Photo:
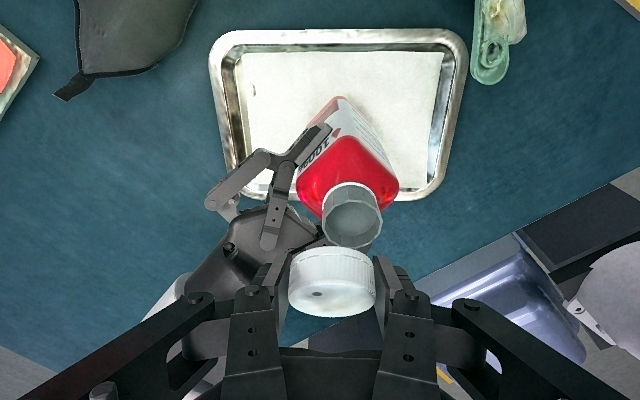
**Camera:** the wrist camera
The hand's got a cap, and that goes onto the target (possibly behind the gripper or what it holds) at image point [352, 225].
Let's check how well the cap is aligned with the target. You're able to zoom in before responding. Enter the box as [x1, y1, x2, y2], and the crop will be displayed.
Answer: [210, 160, 400, 350]
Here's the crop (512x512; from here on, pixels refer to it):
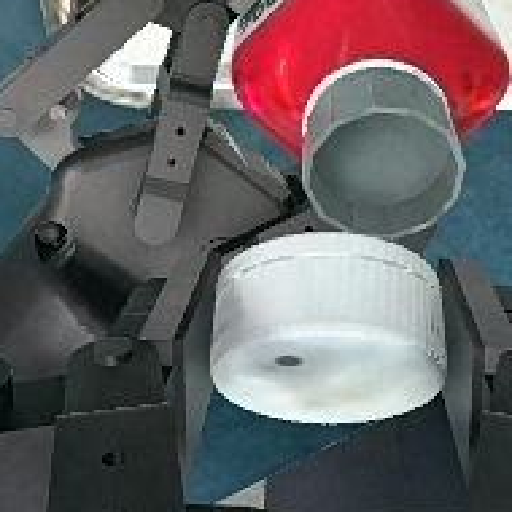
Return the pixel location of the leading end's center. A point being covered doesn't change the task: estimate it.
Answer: (327, 290)
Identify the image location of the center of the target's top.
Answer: (383, 176)
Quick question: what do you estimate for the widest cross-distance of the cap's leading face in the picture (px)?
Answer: 224 px
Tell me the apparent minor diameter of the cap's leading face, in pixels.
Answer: 108 px
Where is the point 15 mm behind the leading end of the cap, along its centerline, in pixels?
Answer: (328, 368)
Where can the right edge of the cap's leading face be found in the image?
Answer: (440, 287)
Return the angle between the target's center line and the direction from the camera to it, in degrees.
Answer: 36 deg
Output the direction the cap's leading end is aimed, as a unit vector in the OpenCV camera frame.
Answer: [0.02, -0.76, 0.65]
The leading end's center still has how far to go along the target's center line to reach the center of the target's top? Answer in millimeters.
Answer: 32.4 mm
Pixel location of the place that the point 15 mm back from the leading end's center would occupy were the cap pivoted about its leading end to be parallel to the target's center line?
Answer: (328, 352)
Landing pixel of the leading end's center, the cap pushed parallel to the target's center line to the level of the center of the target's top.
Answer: (325, 185)
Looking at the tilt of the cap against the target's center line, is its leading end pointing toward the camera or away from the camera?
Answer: Toward
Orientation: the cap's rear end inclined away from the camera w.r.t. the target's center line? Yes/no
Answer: Yes
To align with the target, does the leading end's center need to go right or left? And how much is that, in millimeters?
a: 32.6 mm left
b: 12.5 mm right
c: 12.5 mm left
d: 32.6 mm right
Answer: b
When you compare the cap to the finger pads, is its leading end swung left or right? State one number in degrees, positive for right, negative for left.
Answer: -1
